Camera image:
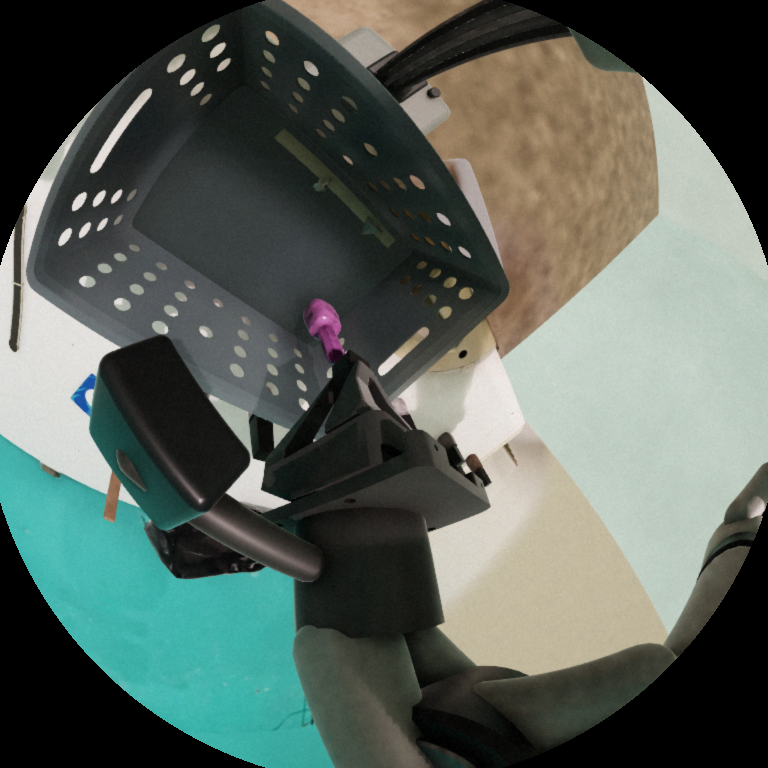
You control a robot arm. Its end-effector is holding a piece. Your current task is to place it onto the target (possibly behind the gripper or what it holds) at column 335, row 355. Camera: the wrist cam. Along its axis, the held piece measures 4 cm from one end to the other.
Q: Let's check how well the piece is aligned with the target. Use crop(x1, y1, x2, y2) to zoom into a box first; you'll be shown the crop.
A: crop(270, 300, 370, 400)
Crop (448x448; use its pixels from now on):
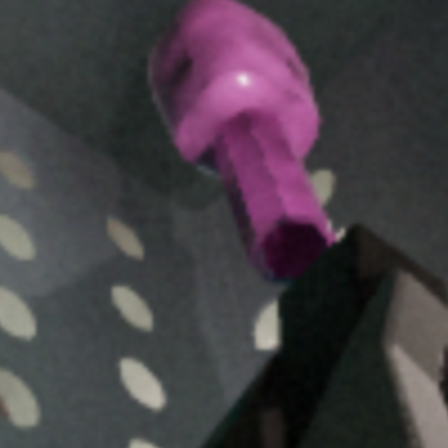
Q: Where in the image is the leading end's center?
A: (362, 294)
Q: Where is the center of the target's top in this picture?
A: (292, 250)
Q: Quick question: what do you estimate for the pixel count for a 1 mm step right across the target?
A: 6.0
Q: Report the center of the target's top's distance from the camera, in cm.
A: 20.9 cm
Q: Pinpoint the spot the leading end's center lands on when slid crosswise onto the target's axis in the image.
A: (321, 322)
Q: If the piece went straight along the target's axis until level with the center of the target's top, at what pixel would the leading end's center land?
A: (331, 223)
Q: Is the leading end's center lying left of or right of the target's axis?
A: right
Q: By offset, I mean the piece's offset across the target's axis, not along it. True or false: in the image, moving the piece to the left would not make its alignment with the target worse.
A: True
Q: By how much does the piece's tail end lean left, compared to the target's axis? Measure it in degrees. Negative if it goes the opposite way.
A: 13
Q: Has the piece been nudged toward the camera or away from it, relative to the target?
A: Toward it
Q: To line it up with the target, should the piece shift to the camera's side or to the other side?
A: the other side
